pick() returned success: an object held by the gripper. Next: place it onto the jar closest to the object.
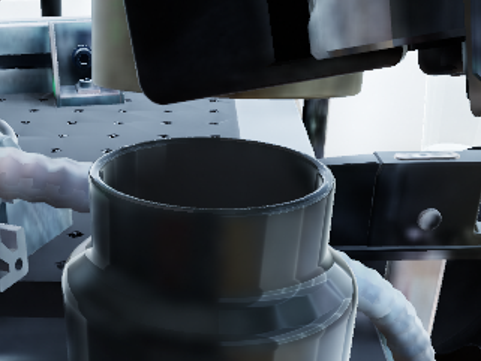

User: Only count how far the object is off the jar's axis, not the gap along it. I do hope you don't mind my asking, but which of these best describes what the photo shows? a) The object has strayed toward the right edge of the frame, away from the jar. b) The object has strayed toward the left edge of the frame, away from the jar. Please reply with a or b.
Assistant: a
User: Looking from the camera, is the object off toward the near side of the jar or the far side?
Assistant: Far side
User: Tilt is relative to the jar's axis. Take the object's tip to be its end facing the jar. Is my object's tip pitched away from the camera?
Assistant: No.
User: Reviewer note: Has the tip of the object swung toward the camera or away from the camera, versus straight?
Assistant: The tip has swung 8° toward the camera.
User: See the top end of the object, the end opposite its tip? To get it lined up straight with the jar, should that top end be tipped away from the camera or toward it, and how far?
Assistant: Toward the camera, 8 degrees.
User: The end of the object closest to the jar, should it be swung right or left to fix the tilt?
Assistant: It should be swung right.
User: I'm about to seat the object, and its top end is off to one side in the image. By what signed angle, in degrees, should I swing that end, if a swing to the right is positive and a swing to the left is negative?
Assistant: -2°
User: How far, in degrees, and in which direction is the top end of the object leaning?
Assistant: 2° to the right
